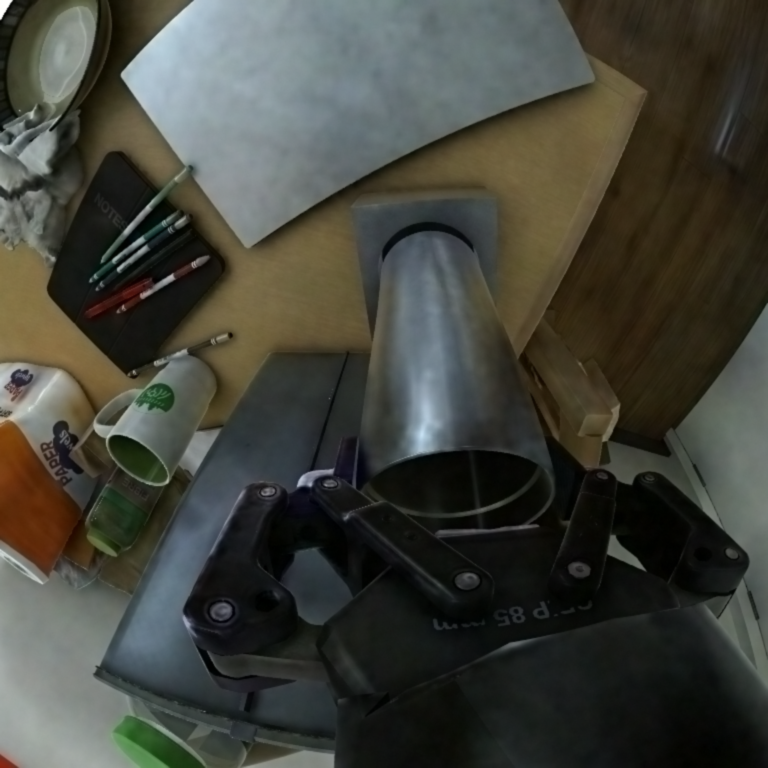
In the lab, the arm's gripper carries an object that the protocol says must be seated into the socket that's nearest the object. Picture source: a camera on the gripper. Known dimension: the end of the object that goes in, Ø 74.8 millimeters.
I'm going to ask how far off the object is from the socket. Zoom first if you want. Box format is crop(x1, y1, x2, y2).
crop(170, 100, 610, 540)
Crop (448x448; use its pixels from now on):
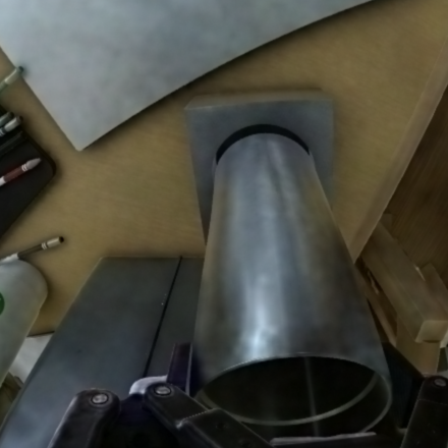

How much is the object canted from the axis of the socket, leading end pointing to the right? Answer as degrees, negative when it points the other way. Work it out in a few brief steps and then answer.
Leading end at (265, 178)
50 mm back along its center line: (270, 214)
If it were straight, that would be at (267, 207)
The difference has a component of 2.7 px to the right
At about 1.57 px/mm, that's 2.7 / 1.57 = 1.7 mm
Its back end leans asin(1.7 / 50) = 2° that way, so its leading end points to the left
Answer: -2

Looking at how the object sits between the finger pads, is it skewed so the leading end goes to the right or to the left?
right

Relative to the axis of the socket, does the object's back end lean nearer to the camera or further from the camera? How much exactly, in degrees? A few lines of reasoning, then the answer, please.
Leading end at (265, 178)
50 mm back along its center line: (270, 214)
If it were straight, that would be at (267, 207)
The difference has a component of 7.0 px further from the camera
At about 1.4 px/mm, that's 7.0 / 1.4 = 5.0 mm
Its back end leans asin(5.0 / 50) = 6° that way, so its leading end points nearer to the camera
Answer: further, 6 degrees
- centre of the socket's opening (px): (263, 174)
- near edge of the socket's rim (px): (260, 124)
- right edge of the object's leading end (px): (314, 175)
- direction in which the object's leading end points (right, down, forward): [0.04, -0.69, 0.72]
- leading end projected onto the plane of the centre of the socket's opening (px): (264, 173)
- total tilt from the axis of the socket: 6 degrees
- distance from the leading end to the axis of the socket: 0.8 mm
